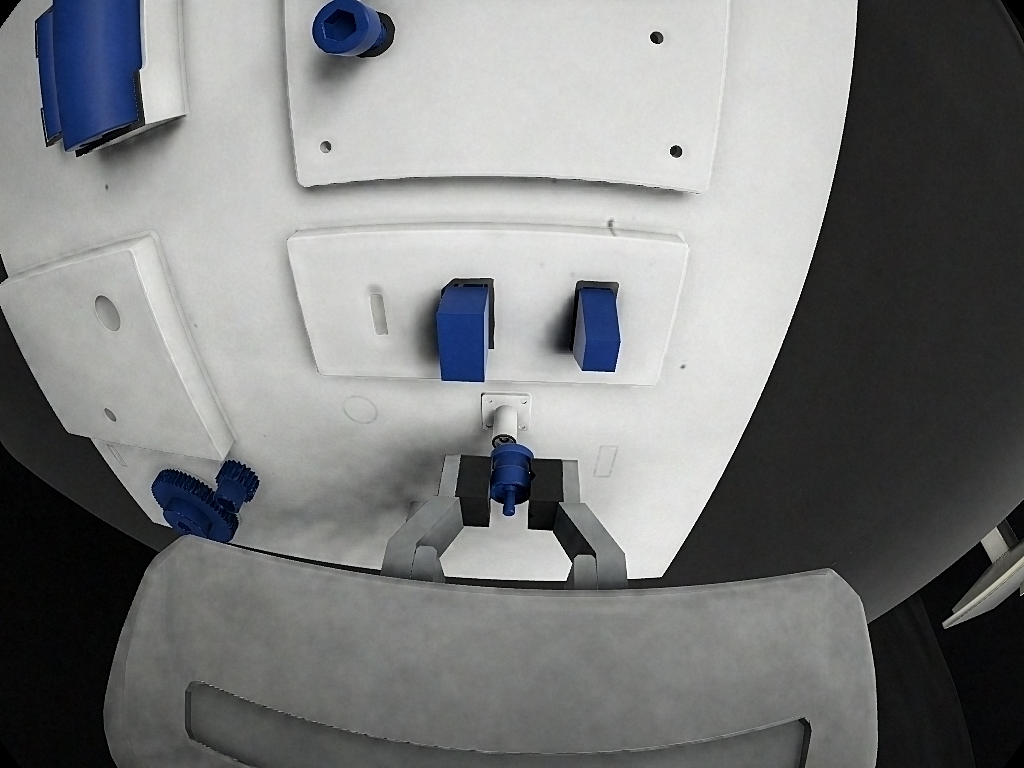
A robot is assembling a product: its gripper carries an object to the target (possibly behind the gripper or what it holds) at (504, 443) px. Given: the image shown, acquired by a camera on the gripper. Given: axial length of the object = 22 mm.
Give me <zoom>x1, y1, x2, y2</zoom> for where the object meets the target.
<zoom>440, 430, 570, 560</zoom>
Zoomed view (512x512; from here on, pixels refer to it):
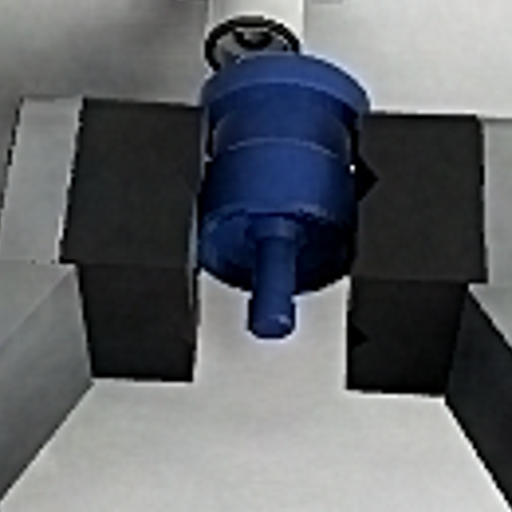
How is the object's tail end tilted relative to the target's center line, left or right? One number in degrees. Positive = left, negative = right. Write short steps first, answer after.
Leading end at (284,105)
20 mm back along its center line: (271,306)
If it were straight, that would be at (277,298)
The difference has a component of 5.0 px left
At about 13.14 px/mm, that's 5.0 / 13.14 = 0.4 mm
Its tail end leans asin(0.4 / 20) = 1° that way, so its leading end points right
Answer: +1
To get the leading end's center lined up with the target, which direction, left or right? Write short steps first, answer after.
Leading end at (284,105), target at (252,55)
Gap along the axis ≈ 5.9 mm
Pushed straight on, it lands at (285,55)
Its miss has a component of 33.2 px right
Scale that way ≈ 11.57 px/mm
Offset = 33.2 / 11.57 = 2.9 mm
Answer: Left
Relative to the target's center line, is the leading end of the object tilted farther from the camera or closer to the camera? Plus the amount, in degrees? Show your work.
If it were straight, the object would be seen about 48° from end-on
It's seen about 51° from end-on
Its tail end leans 51 - 48 = 3° farther from the camera, so its leading end points closer to the camera
Answer: Closer, 3°
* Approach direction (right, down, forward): [0.03, -0.62, 0.79]
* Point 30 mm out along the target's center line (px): (236,342)
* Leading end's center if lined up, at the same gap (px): (249,105)
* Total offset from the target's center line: 2.9 mm
